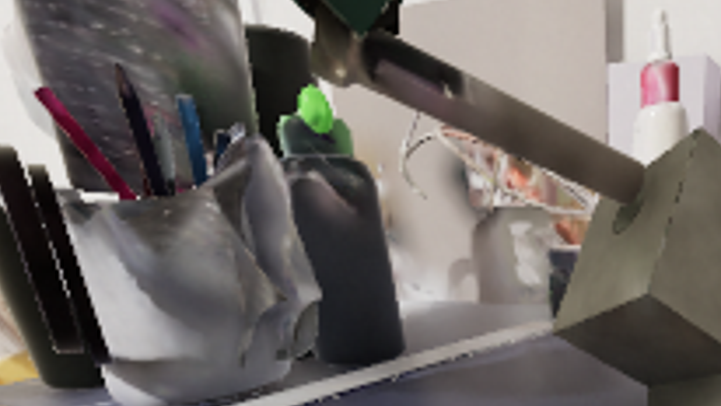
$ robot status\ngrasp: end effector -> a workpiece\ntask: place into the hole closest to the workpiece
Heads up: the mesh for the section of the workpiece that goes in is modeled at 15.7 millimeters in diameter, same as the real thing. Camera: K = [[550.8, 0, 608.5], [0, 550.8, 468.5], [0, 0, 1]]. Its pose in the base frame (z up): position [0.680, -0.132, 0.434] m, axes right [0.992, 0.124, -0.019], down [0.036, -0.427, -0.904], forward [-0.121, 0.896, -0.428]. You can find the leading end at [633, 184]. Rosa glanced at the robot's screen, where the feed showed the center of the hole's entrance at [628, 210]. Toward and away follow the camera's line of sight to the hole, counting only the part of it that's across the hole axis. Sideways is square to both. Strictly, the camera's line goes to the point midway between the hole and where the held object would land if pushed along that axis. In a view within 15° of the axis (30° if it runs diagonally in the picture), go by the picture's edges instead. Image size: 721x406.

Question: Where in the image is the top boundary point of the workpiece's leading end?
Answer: [643, 162]
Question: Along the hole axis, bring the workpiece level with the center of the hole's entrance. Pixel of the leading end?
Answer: [642, 191]
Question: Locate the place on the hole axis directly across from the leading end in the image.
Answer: [619, 203]
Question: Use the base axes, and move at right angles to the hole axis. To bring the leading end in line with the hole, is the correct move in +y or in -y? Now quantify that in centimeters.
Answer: Can't tell exactly from this view: probably between 0.20 cm -y and 1.60 cm +y. A closer look or another angle would help.
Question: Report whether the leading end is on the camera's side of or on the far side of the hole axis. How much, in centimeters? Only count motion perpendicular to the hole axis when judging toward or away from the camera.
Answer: Hard to tell from this view: somewhere between 1.40 cm to the camera's side and 0.20 cm to the far side. A closer look or another angle would help.
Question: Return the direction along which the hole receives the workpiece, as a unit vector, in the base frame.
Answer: [0.72, 0.42, -0.55]
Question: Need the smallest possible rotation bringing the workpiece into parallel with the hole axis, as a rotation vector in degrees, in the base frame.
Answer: [-6, 10, 0]
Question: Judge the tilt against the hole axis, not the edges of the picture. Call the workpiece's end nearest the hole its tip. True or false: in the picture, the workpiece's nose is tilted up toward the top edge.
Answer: True
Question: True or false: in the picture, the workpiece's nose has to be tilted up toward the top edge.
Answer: False
